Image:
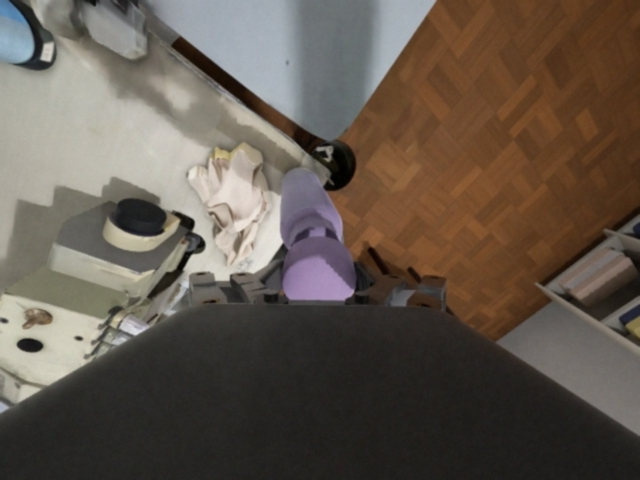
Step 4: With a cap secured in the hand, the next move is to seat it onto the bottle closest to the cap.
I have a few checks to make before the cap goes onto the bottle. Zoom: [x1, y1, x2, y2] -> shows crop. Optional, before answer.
[250, 190, 380, 320]
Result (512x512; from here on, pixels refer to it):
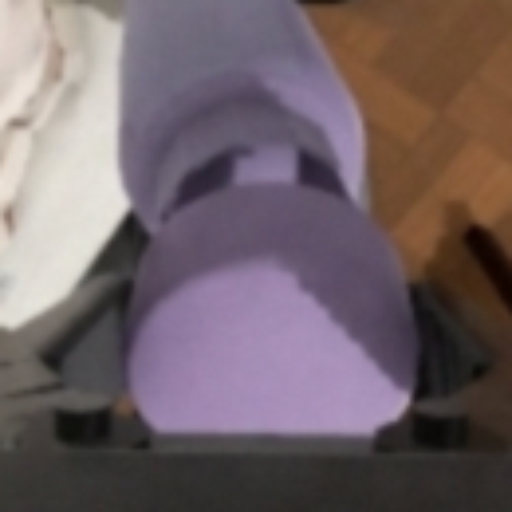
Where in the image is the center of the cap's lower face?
[270, 292]
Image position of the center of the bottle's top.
[262, 233]
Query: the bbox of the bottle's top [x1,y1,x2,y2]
[160, 141, 362, 317]
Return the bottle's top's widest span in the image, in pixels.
207
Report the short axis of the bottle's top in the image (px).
175
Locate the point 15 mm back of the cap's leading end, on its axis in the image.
[270, 340]
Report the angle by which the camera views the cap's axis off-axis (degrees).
38
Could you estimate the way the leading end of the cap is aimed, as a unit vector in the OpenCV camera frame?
[0.00, -0.53, 0.85]
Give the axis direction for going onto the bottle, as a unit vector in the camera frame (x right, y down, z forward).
[-0.14, -0.47, 0.87]
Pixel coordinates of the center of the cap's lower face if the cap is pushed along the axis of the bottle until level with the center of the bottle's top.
[254, 225]
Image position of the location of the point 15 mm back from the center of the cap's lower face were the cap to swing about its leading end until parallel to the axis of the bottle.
[280, 335]
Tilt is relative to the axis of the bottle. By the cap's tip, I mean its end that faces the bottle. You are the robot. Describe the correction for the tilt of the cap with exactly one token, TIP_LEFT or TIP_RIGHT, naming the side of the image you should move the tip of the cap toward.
TIP_LEFT
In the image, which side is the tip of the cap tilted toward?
Right
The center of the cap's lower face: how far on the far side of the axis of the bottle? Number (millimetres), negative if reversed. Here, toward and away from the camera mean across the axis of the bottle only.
-2.8
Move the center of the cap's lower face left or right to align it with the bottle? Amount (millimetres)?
1.5 mm right
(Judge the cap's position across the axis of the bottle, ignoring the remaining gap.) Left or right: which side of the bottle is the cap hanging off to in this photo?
left
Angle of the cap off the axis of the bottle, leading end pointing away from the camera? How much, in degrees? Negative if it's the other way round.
-2
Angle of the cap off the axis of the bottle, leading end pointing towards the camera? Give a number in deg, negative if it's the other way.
2
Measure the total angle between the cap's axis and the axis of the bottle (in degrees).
9
